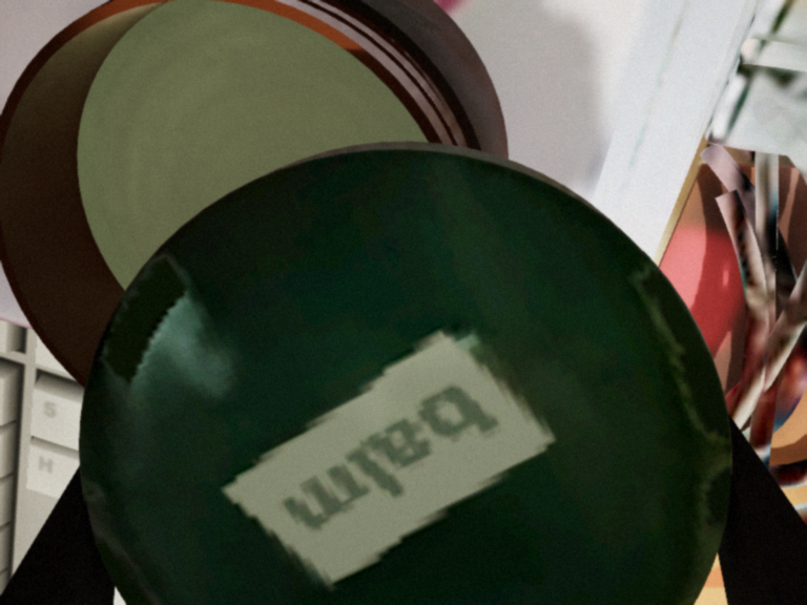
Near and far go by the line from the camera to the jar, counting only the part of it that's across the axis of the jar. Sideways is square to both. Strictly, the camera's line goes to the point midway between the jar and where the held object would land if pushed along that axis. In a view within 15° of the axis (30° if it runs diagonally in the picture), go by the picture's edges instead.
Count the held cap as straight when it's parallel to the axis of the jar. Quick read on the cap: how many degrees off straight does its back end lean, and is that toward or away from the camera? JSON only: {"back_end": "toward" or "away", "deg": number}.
{"back_end": "toward", "deg": 13}
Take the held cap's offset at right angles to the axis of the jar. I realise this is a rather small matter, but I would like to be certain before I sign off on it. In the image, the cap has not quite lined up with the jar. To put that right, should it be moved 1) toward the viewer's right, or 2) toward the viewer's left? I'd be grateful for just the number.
2
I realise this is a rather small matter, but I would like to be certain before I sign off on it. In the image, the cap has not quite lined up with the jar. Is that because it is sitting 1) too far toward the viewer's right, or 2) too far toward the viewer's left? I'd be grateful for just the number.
1
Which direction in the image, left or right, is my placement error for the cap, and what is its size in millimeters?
Right, 36 mm
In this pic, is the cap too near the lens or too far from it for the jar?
Too far
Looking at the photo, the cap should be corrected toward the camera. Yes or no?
Yes
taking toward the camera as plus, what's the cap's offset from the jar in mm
-5 mm
